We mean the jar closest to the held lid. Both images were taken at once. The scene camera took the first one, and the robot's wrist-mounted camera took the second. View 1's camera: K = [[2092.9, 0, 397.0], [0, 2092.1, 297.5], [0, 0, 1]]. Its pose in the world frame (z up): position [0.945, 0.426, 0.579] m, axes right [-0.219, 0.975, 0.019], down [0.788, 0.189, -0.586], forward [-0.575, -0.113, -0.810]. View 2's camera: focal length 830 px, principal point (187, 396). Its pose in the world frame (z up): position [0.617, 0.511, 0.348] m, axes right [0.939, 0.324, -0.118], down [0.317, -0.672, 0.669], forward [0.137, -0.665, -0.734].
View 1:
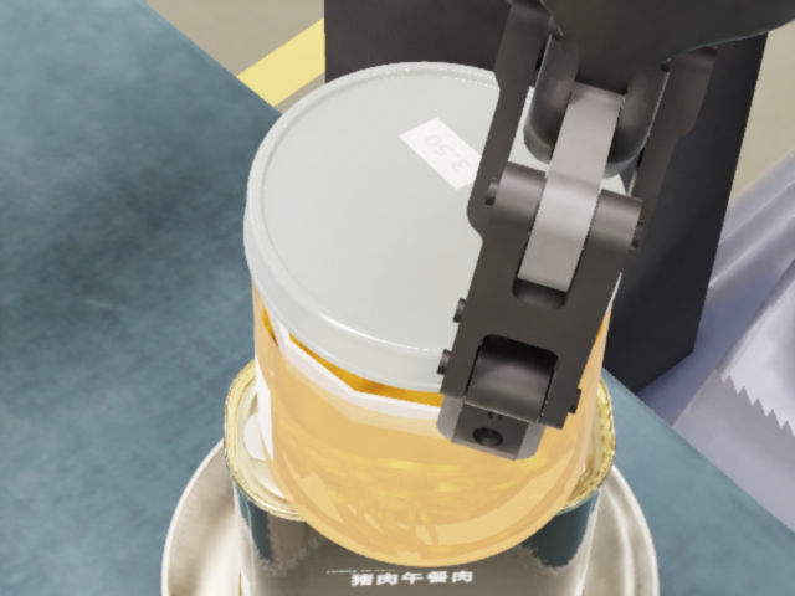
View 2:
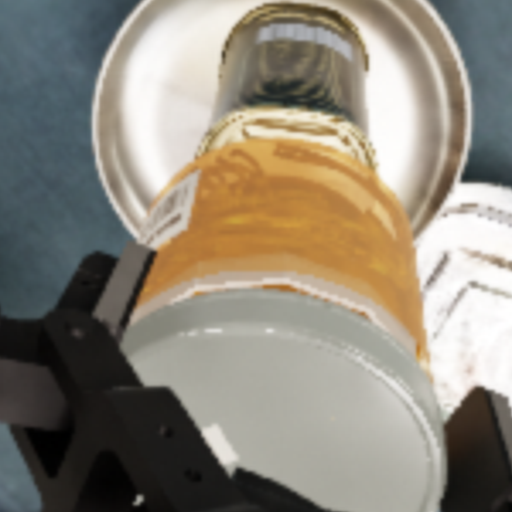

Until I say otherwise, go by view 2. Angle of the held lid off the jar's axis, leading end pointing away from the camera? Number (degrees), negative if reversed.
4

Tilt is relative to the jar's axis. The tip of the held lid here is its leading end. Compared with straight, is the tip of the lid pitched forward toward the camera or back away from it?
The tip is pitched back away from the camera.
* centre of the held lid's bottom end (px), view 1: (433, 236)
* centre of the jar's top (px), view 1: (432, 269)
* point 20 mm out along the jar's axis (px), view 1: (435, 215)
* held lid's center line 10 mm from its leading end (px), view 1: (438, 208)
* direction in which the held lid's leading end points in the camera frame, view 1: [-0.08, 0.60, 0.79]
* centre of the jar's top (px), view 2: (261, 407)
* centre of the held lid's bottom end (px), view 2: (257, 441)
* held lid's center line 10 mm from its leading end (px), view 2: (254, 469)
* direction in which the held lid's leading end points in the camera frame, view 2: [0.14, -0.62, 0.77]
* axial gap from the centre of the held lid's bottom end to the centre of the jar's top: 12 mm
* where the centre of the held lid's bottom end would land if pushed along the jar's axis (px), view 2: (260, 407)
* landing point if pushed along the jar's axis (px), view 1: (432, 268)

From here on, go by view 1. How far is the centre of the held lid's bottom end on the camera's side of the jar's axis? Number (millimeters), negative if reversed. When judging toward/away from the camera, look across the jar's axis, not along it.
0
